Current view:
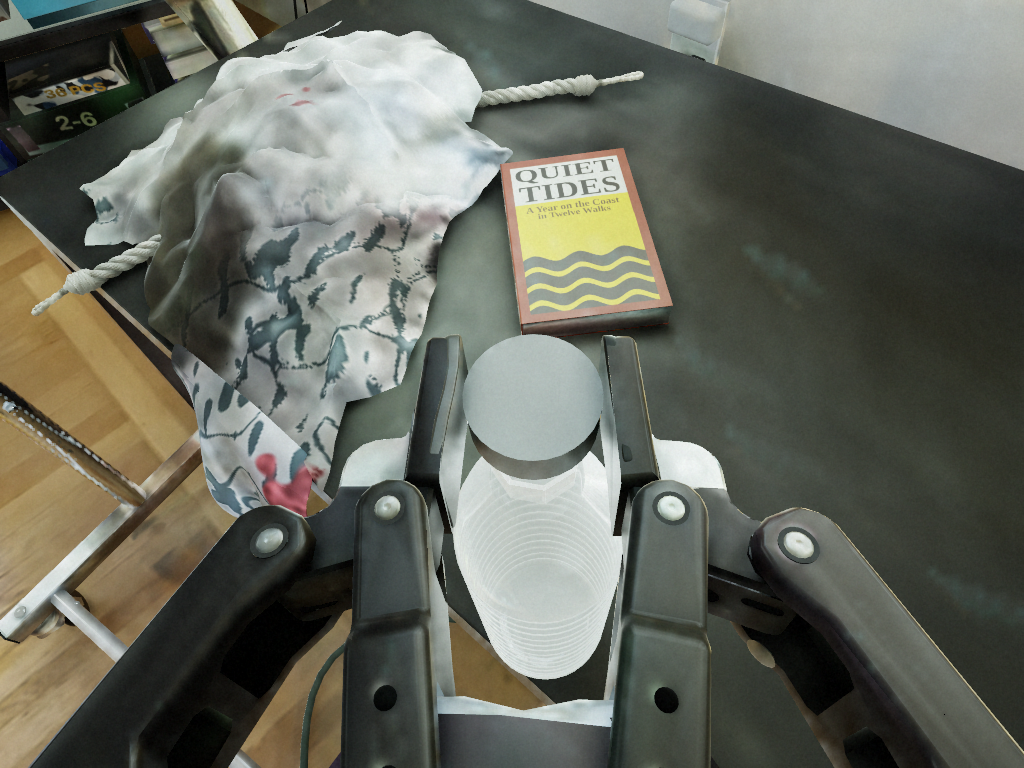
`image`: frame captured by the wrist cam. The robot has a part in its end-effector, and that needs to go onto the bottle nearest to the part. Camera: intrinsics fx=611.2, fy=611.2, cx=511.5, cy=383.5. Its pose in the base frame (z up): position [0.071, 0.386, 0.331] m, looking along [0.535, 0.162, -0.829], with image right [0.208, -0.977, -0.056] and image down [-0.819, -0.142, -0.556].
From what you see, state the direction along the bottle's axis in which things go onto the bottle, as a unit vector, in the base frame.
[0.00, 0.00, -1.00]
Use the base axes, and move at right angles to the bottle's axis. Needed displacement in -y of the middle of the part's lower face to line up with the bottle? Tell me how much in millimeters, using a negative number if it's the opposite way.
-1.3
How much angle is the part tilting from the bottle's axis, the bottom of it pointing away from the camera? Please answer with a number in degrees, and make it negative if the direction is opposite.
7
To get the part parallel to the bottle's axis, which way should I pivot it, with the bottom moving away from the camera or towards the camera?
Towards
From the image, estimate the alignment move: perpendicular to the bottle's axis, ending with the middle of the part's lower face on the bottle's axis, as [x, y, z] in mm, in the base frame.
[5.5, 1.3, 0.0]
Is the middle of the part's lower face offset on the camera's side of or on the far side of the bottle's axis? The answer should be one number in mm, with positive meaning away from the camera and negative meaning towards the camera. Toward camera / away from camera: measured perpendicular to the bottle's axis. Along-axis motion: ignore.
-5.6
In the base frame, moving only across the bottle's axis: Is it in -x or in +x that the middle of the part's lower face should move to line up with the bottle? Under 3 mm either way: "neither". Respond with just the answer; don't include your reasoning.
+x
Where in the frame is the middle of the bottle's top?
(535, 448)
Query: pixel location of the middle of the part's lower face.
(533, 417)
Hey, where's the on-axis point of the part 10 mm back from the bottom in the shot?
(532, 398)
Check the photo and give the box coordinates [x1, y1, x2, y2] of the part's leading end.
[468, 360, 599, 480]
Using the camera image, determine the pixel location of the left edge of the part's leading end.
(468, 420)
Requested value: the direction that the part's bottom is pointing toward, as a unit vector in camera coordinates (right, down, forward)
[0.05, 0.46, 0.89]
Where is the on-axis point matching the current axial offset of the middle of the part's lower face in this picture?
(532, 396)
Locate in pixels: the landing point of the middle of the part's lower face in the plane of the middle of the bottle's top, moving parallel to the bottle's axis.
(536, 467)
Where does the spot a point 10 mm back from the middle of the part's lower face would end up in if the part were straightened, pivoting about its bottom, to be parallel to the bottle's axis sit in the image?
(532, 393)
